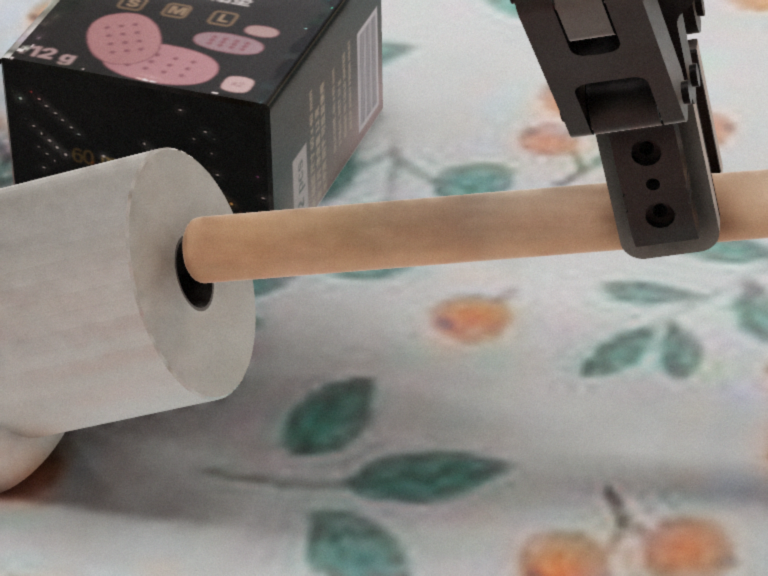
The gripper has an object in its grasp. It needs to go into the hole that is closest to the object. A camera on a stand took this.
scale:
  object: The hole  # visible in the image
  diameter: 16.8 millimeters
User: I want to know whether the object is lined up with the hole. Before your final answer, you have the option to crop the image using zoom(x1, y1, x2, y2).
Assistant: zoom(40, 50, 400, 410)
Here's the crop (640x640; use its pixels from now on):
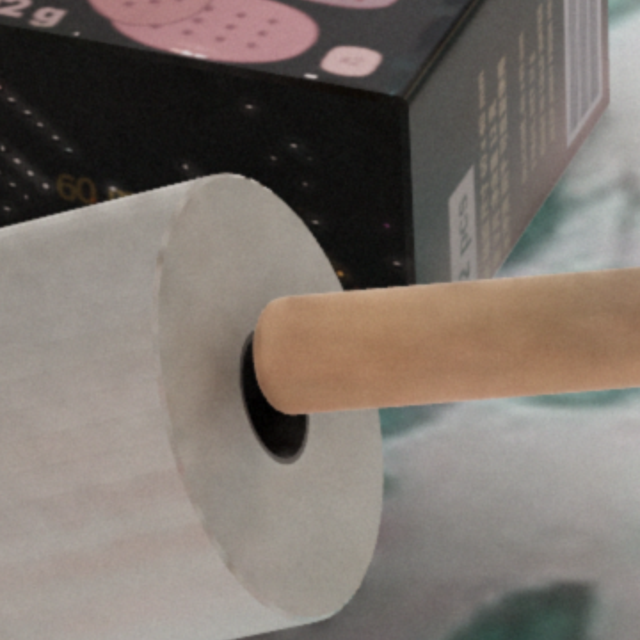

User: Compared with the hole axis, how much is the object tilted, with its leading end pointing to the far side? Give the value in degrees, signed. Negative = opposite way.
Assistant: -12

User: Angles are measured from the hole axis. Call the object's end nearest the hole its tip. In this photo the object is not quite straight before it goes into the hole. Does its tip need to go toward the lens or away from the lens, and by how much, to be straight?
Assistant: Away from the lens, 12°

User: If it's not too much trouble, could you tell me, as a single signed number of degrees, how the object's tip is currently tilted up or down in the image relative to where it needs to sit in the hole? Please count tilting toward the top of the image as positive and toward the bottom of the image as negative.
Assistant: +8°

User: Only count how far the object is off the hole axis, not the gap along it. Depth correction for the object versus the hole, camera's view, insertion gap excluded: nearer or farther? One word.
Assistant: farther

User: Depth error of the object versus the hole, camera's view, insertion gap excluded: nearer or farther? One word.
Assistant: nearer

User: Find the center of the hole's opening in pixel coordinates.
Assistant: (274, 396)

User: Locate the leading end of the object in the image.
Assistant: (256, 358)

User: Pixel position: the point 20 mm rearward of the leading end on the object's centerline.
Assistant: (405, 345)

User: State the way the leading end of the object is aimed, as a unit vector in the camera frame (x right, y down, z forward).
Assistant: [-0.98, 0.08, 0.19]

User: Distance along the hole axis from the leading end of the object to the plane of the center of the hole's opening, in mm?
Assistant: 3.4 mm

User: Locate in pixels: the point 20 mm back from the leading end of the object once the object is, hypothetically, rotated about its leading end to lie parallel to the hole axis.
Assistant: (391, 326)

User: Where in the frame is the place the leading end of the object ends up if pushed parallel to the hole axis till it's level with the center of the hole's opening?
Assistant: (233, 363)
